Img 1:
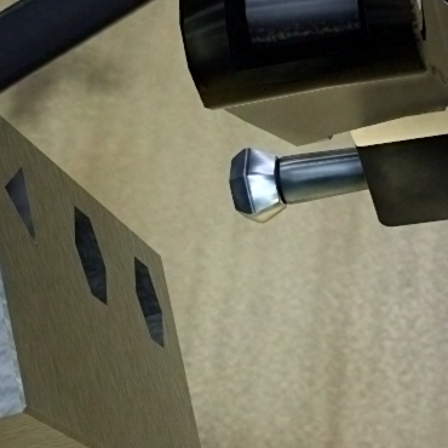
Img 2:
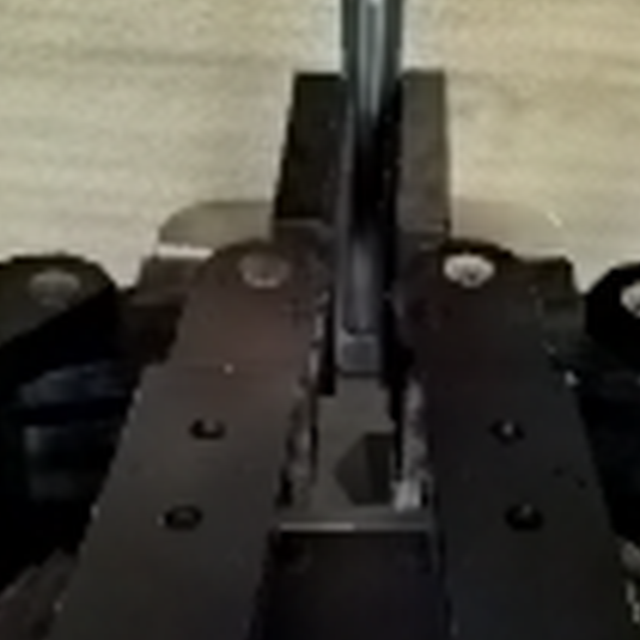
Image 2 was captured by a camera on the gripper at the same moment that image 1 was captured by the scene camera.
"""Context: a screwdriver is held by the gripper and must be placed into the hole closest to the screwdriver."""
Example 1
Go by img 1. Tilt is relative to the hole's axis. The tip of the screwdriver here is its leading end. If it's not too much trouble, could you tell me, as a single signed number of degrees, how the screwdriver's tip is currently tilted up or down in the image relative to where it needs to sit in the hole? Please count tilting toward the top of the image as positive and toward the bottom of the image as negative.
+6.2°
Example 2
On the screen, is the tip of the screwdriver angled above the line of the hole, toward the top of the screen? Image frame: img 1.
Yes
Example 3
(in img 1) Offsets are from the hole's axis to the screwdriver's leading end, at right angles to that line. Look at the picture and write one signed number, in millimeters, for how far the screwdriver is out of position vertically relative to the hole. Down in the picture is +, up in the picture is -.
-4.0 mm
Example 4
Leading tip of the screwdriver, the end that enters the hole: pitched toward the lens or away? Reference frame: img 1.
Away
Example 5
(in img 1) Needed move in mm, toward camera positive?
-3.7 mm
